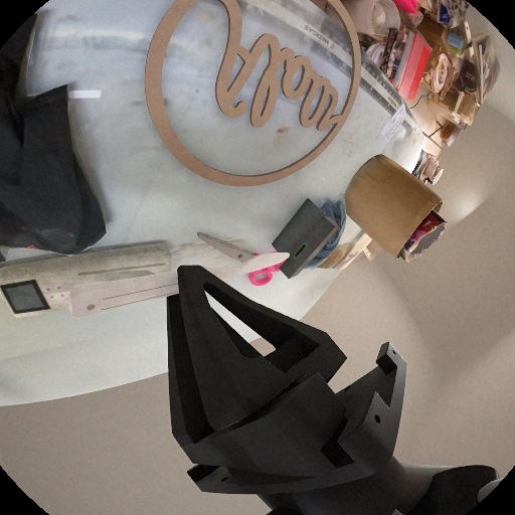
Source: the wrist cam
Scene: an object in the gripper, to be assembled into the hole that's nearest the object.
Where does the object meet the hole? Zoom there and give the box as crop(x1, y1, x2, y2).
crop(230, 210, 340, 320)
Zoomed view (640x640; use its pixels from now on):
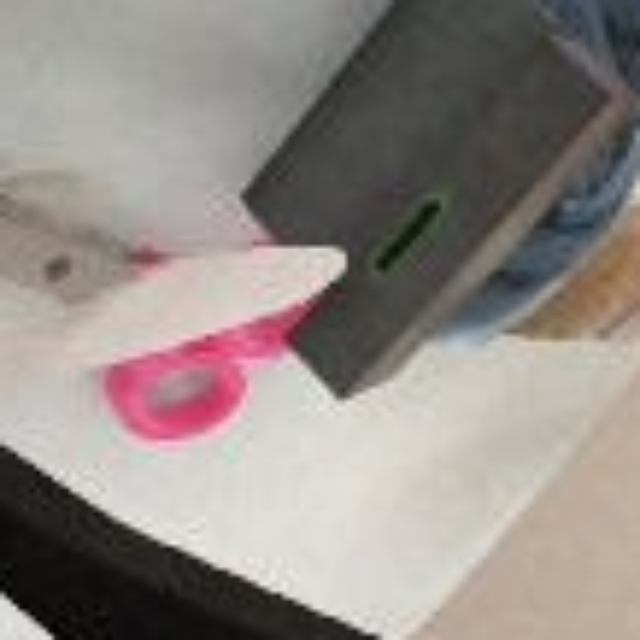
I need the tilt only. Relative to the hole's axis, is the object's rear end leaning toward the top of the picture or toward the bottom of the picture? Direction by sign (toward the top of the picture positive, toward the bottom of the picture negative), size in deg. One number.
1
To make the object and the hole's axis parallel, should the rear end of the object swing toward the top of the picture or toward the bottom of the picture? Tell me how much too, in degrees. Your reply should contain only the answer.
Down, 1 degree
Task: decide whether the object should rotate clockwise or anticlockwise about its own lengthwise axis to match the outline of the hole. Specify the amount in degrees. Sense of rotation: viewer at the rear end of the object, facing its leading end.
Clockwise, 1 degree
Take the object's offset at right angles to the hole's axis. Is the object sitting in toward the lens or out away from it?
out
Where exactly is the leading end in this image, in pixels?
(337, 272)
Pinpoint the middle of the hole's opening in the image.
(407, 237)
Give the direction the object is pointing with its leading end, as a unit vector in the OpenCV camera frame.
[0.52, -0.09, 0.85]
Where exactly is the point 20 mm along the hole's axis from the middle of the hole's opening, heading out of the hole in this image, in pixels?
(364, 246)
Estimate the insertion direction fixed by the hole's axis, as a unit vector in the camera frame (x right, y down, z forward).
[0.52, -0.10, 0.85]
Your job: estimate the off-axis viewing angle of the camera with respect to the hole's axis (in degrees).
21 degrees
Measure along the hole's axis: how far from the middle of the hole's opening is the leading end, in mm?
Can't tell exactly from this far: probably 0 to 23 mm. A closer look would help.
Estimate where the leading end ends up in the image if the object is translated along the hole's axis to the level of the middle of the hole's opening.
(360, 266)
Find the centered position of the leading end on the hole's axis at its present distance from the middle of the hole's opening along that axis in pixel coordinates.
(386, 241)
